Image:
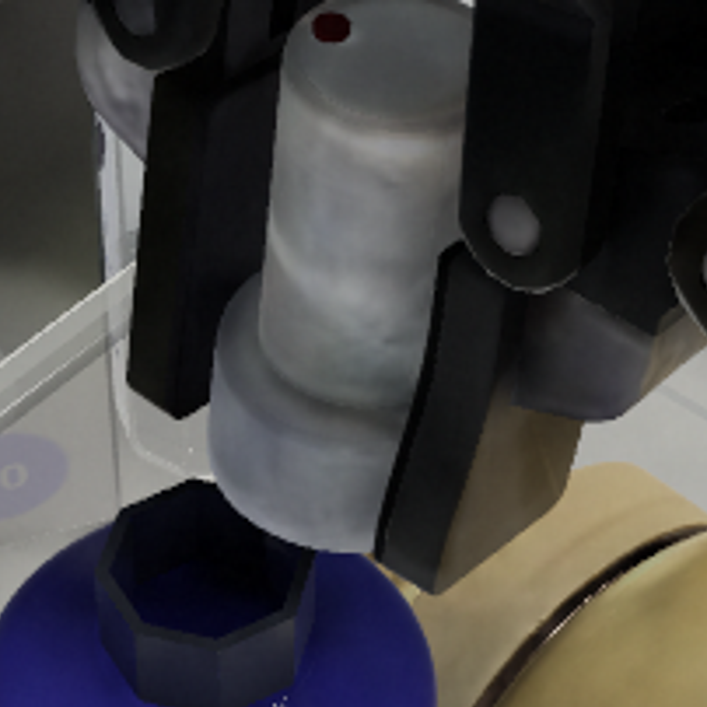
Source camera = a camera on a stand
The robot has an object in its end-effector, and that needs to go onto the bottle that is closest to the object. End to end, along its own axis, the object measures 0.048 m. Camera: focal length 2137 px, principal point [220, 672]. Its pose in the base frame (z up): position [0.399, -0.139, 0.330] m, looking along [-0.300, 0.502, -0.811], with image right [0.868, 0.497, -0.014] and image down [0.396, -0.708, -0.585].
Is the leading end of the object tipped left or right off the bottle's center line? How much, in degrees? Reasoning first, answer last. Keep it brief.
Leading end at [347, 446]
30 mm back along its center line: [367, 213]
If it were straight, that would be at [359, 216]
The difference has a component of 8.3 px right
At about 11.45 px/mm, that's 8.3 / 11.45 = 0.7 mm
Its top leans asin(0.7 / 30) = 1° that way, so its leading end points left
Answer: left, 1°
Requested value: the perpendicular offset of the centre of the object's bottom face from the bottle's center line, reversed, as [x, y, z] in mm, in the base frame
[-10.0, -11.2, 0.0]
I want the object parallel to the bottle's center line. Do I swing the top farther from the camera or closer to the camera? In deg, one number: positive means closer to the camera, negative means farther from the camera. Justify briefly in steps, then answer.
Leading end at [347, 446]
30 mm back along its center line: [367, 213]
If it were straight, that would be at [359, 216]
The difference has a component of 3.0 px farther from the camera
At about 7.85 px/mm, that's 3.0 / 7.85 = 0.4 mm
Its top leans asin(0.4 / 30) = 1° that way, so its leading end points closer to the camera
Answer: 1
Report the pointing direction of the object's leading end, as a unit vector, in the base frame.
[-0.02, -0.02, -1.00]
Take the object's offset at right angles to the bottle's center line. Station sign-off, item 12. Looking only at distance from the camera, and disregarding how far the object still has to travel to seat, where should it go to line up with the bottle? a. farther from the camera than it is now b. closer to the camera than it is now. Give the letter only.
b
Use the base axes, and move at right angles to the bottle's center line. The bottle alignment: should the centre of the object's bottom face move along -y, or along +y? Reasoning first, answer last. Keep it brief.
Move right ≈ -14.1 mm, along [0.88, 0.48, 0.00]
Move farther from the camera ≈ -5.1 mm, along [-0.48, 0.88, 0.00]
y: -14.1 × 0.48 + -5.1 × 0.88 = -11.3 mm
Answer: -y
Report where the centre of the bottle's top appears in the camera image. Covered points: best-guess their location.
[205, 561]
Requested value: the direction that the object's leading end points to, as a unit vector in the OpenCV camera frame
[-0.01, 0.59, 0.80]
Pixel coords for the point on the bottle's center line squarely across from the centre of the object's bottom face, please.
[202, 484]
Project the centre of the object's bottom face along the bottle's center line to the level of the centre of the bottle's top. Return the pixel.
[343, 524]
